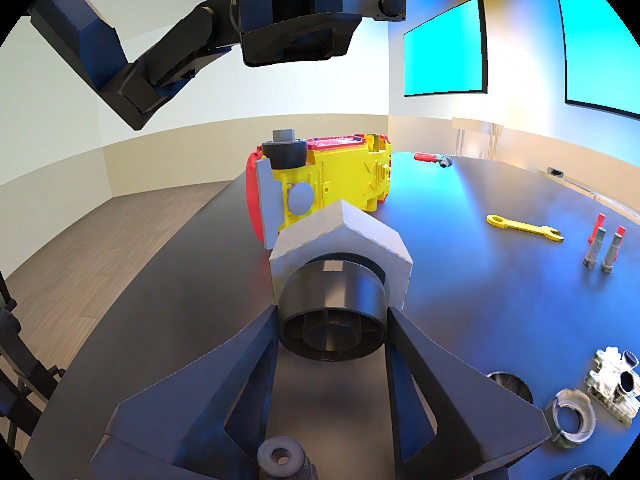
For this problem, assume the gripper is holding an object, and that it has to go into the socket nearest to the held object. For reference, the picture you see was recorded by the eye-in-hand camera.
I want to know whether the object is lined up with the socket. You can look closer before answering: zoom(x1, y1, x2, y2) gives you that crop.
zoom(210, 190, 400, 380)
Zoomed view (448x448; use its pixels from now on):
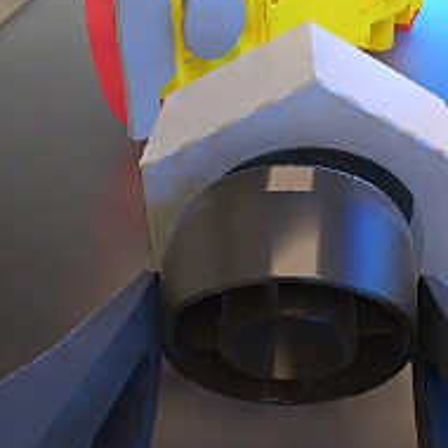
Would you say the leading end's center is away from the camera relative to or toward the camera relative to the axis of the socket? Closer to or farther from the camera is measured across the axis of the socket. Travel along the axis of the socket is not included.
toward
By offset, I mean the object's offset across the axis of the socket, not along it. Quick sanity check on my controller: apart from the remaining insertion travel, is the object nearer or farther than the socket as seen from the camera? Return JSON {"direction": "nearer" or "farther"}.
{"direction": "nearer"}
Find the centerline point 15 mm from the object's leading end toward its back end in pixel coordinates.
(288, 314)
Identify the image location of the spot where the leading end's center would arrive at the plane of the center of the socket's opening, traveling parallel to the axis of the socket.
(289, 234)
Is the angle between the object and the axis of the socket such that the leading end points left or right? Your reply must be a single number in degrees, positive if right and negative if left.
1
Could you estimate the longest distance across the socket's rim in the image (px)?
237 px
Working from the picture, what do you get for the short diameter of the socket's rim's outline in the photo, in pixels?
182 px
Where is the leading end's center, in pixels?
(289, 250)
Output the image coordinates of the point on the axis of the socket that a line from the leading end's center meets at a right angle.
(307, 266)
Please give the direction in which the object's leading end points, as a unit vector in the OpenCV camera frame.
[0.04, -0.62, 0.78]
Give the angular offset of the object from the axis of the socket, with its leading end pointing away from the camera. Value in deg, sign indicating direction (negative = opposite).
-11
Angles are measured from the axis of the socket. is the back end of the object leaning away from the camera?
yes
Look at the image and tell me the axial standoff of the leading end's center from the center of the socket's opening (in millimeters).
5.1 mm
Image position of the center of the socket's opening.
(307, 250)
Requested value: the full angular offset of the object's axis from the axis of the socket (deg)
11°
